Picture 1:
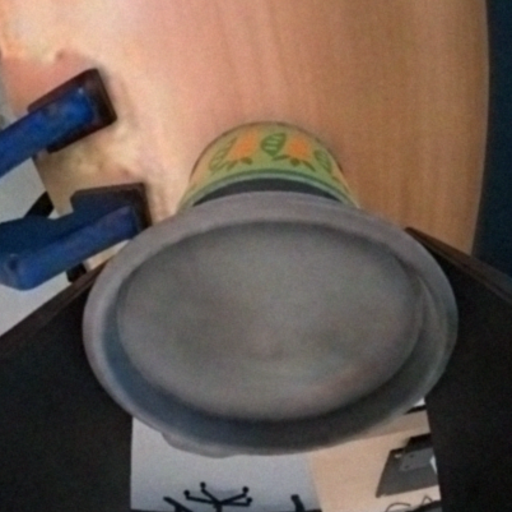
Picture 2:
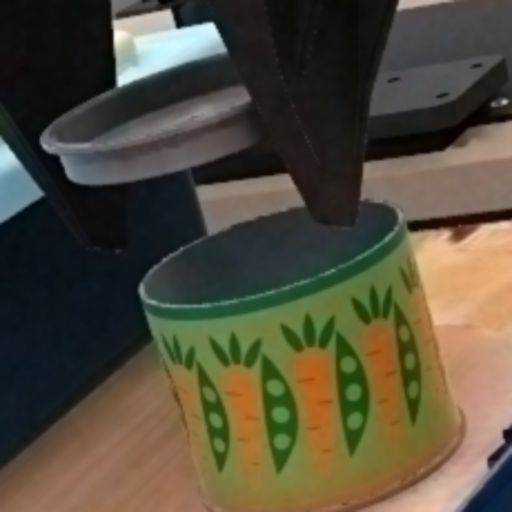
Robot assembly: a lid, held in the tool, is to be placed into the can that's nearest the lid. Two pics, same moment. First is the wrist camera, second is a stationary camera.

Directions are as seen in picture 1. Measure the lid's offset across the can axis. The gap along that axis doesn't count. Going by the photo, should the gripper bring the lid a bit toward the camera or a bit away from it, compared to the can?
A bit away from the camera, 12 mm.
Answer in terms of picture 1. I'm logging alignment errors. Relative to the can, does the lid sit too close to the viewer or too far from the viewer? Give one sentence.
It sits too close to the viewer.
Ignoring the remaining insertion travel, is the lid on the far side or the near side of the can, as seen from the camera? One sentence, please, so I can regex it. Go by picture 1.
It is on the near side.
